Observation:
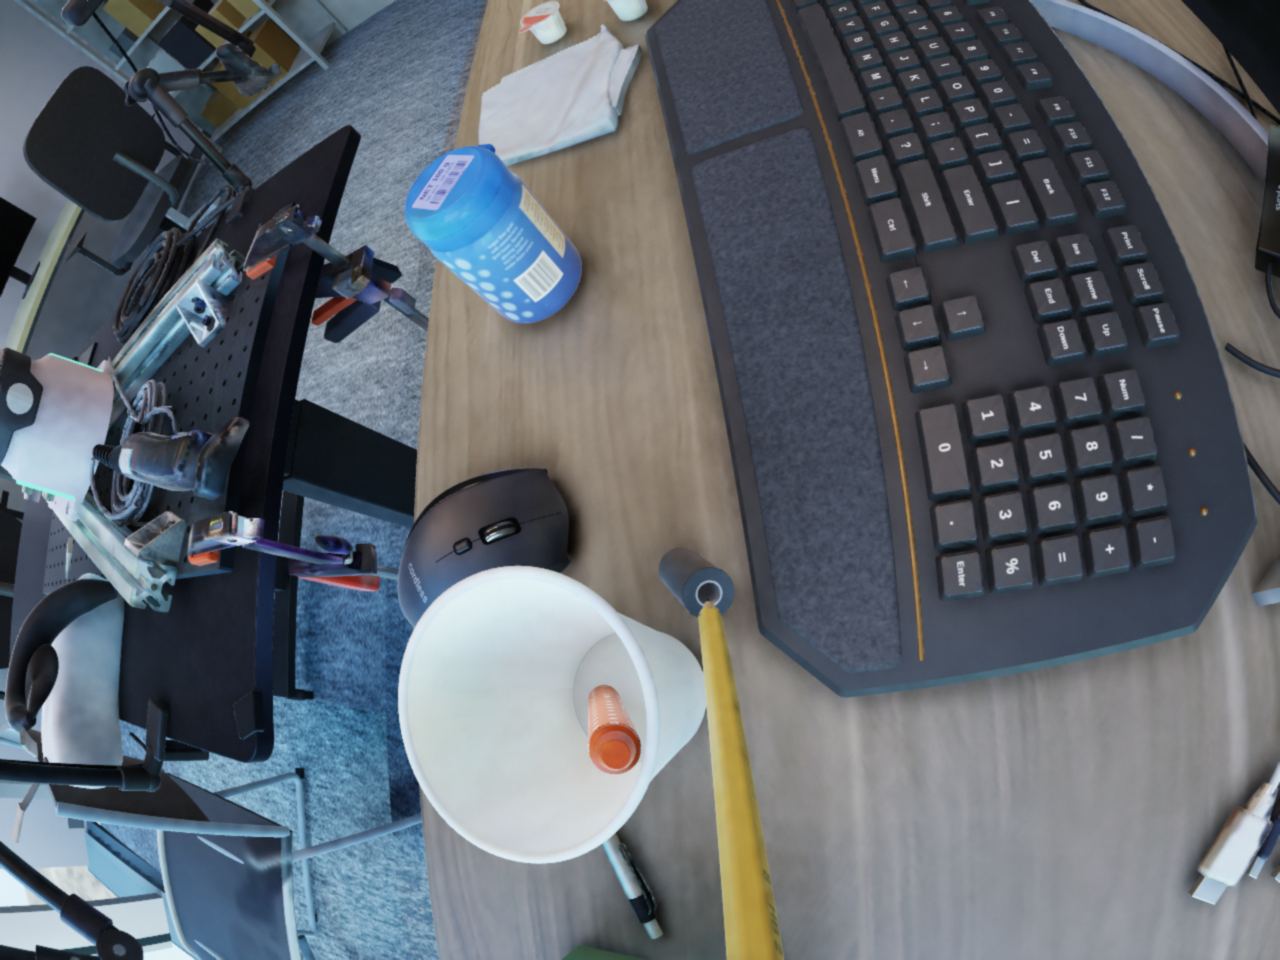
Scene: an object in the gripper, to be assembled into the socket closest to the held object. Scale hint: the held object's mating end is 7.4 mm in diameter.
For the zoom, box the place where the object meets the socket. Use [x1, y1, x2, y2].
[650, 550, 750, 650]
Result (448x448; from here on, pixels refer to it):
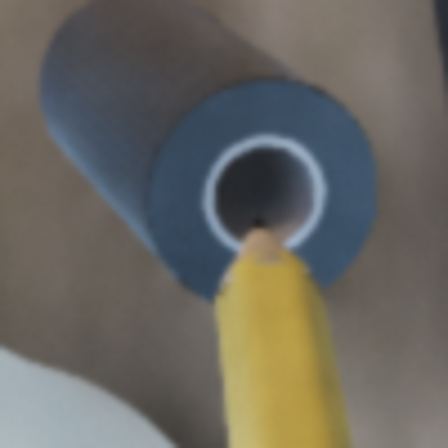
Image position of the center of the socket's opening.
[264, 196]
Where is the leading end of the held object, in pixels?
[257, 221]
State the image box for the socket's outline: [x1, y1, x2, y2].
[213, 145, 316, 247]
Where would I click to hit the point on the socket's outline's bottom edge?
[263, 248]
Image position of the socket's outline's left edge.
[212, 198]
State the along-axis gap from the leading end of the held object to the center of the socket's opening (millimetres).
7.9 mm
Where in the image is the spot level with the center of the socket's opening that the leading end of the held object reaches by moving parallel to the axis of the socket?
[233, 199]
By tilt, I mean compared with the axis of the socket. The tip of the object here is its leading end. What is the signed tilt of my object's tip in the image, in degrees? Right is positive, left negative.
11°
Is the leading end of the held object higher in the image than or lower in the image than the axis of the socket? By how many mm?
Lower, 0.1 mm
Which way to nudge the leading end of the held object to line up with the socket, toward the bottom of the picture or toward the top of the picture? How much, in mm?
Up, 0.1 mm
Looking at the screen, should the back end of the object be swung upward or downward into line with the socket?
upward
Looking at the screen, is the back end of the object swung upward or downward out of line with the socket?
downward
